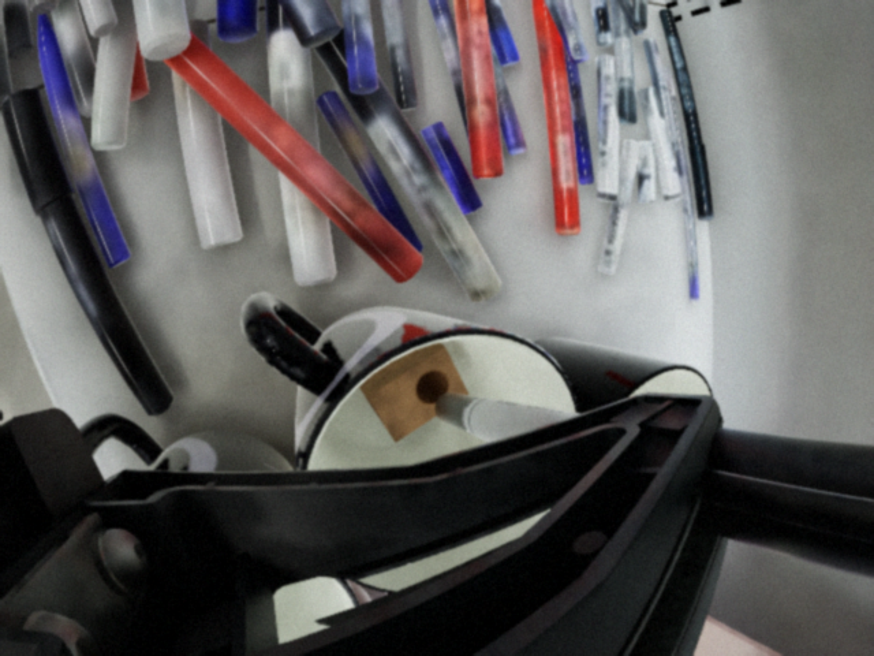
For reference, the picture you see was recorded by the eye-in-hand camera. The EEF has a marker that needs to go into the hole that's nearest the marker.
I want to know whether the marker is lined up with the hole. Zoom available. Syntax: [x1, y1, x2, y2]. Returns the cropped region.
[350, 350, 520, 520]
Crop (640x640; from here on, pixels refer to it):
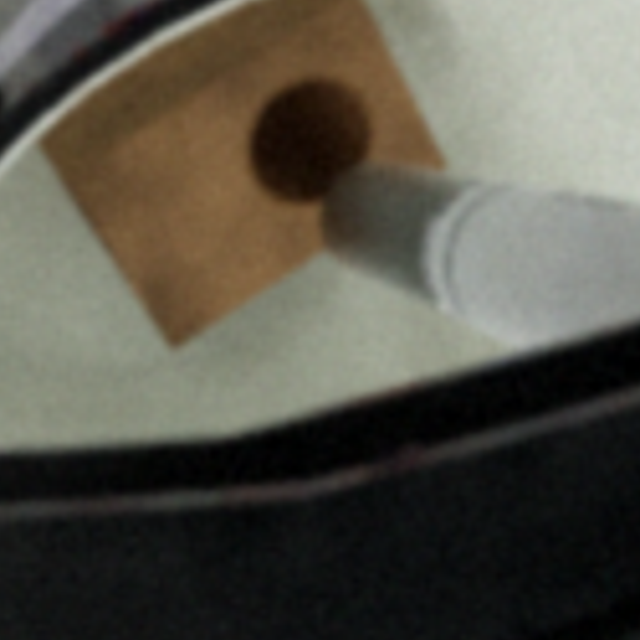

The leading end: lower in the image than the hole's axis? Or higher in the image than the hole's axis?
higher

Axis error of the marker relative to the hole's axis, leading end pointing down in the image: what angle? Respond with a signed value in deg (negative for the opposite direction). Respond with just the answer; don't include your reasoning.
17.5

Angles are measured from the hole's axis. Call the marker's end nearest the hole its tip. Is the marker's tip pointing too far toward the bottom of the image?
Yes

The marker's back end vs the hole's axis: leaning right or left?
left

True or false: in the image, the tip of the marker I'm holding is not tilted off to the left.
True

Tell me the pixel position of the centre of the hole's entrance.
(311, 141)

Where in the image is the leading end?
(373, 217)

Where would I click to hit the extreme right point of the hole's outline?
(370, 132)

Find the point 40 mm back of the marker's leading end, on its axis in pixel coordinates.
(565, 275)

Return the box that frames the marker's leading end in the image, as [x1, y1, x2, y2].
[317, 159, 427, 275]

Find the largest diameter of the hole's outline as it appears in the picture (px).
130 px

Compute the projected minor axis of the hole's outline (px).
111 px

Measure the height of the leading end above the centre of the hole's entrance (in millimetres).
28.9 mm

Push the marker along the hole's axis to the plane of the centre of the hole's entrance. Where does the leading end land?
(258, 110)

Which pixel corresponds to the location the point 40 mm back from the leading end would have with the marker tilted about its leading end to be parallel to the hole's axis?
(612, 436)
